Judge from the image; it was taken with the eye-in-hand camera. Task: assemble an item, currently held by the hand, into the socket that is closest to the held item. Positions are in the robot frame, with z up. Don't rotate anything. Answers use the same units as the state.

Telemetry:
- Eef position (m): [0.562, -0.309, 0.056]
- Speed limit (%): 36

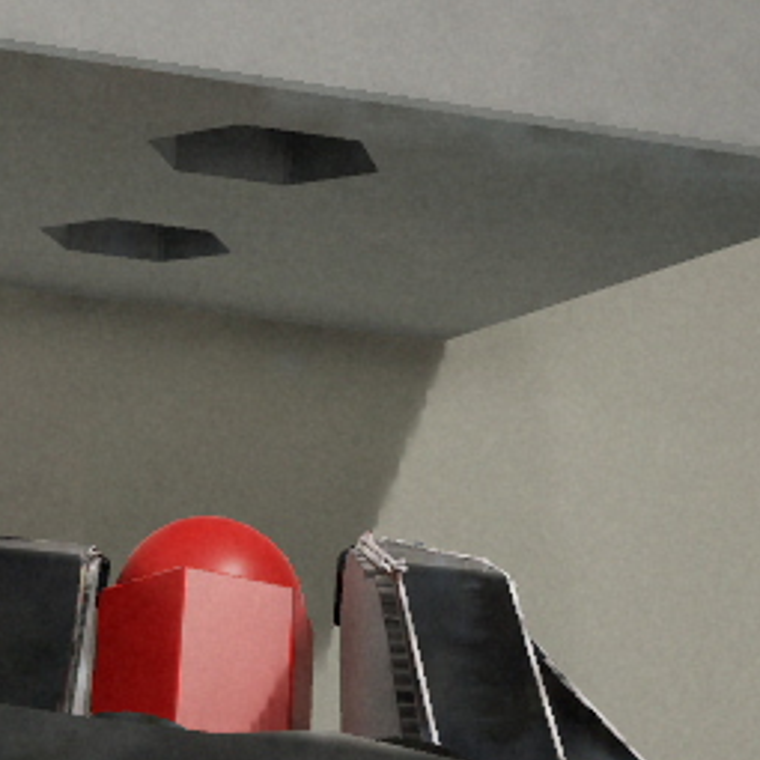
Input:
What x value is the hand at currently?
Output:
0.562 m

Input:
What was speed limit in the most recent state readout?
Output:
36%

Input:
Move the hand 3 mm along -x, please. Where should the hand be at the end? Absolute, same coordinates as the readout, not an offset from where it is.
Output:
[0.559, -0.309, 0.056]
